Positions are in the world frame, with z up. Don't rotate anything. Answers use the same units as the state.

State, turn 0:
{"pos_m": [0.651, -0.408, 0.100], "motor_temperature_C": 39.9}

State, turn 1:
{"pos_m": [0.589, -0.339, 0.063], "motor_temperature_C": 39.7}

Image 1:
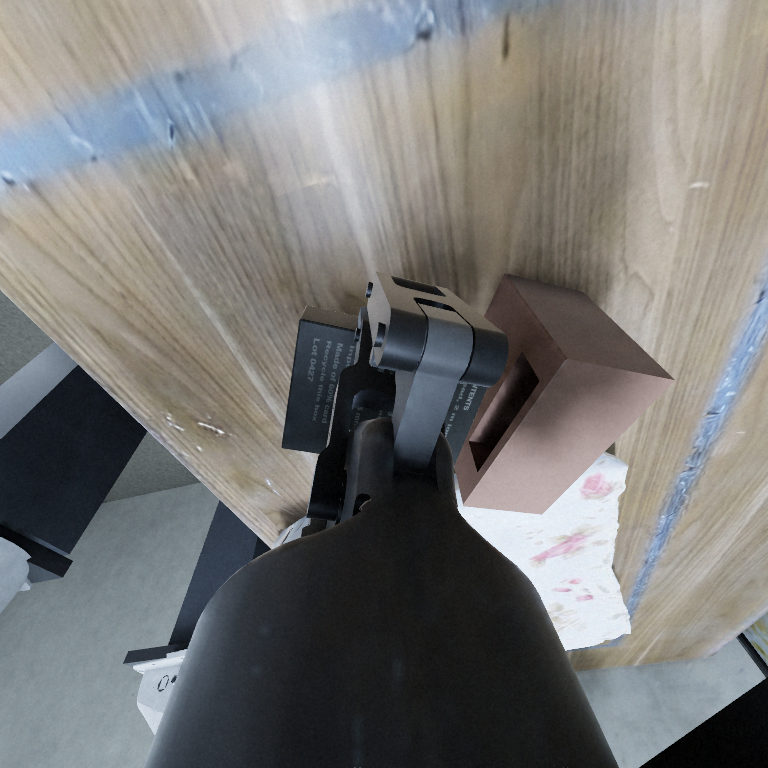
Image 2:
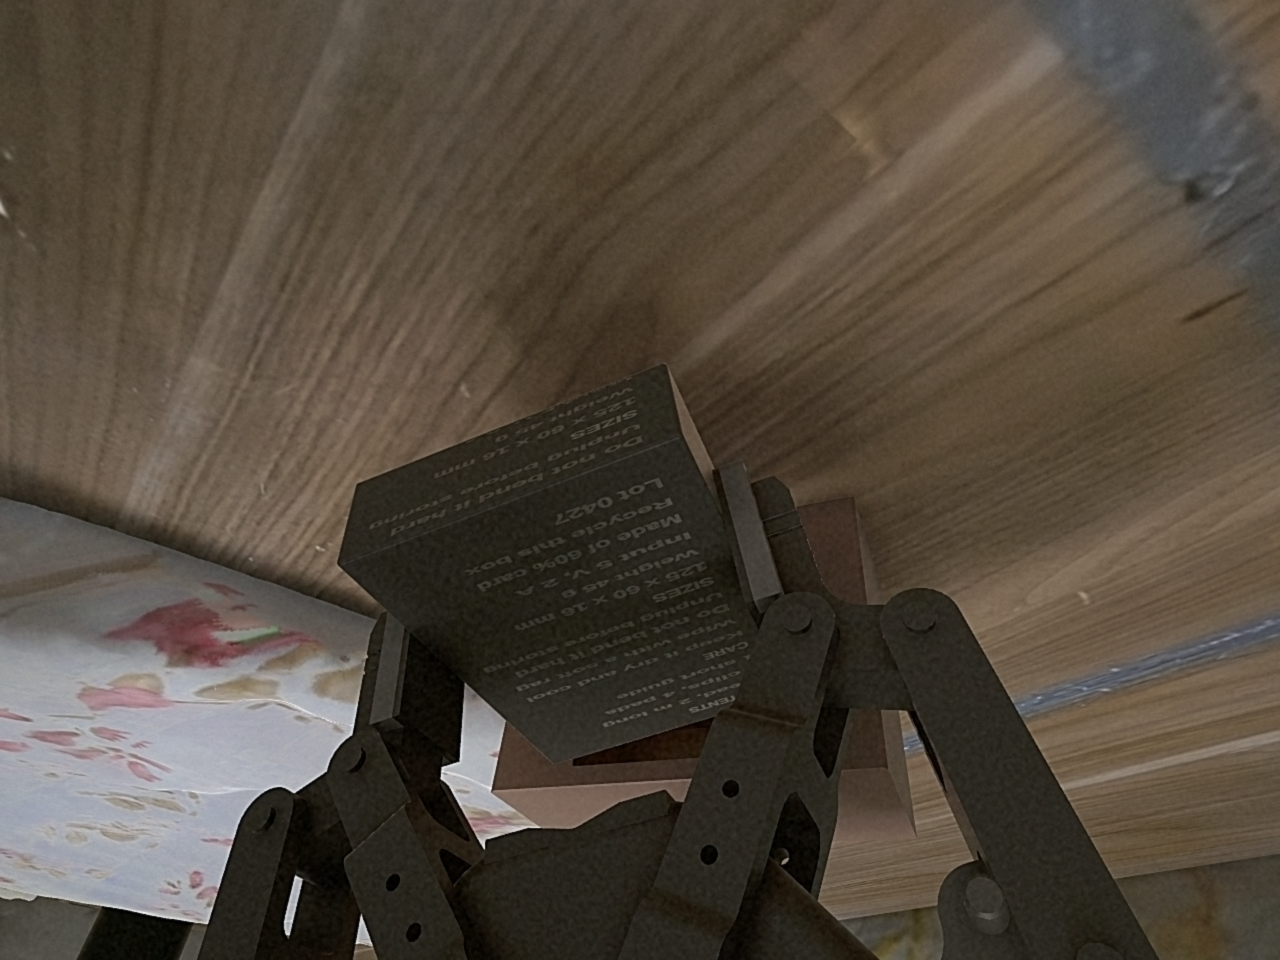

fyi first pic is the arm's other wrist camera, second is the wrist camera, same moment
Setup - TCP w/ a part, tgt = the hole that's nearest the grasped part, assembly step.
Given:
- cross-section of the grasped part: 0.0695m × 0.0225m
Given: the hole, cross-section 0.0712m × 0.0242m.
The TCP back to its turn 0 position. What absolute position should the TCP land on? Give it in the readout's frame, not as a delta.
[0.651, -0.408, 0.100]
